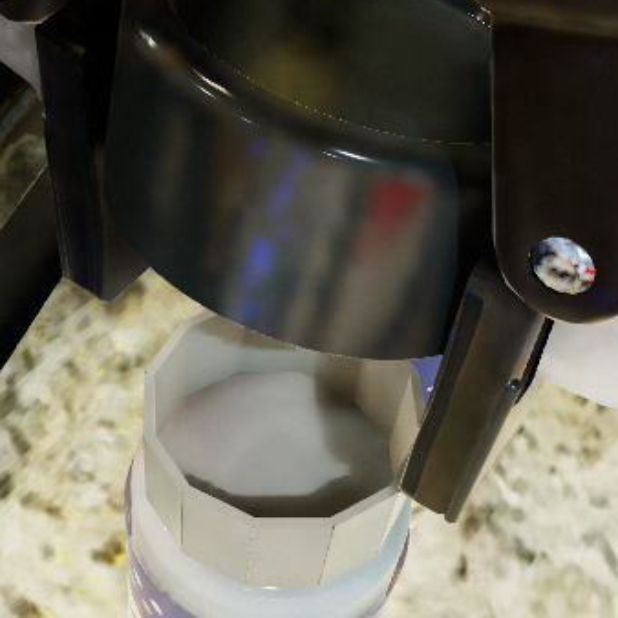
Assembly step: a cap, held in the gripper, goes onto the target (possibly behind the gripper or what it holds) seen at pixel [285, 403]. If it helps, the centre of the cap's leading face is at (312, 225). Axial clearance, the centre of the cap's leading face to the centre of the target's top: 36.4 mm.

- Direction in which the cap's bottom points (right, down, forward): [-0.20, 0.71, 0.68]
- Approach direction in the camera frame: [-0.05, 0.54, 0.84]

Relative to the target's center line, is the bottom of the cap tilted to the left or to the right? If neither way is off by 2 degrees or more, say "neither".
Left

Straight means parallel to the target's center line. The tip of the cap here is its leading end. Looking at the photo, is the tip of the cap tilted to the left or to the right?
To the left.
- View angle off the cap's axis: 60 degrees

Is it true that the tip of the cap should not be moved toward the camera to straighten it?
Yes

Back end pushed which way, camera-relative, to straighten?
Toward the camera.

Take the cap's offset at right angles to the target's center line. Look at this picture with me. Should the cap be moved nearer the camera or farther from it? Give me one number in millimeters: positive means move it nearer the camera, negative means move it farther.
-2.8 mm

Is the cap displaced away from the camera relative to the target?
No
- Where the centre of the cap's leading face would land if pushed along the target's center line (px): (283, 419)
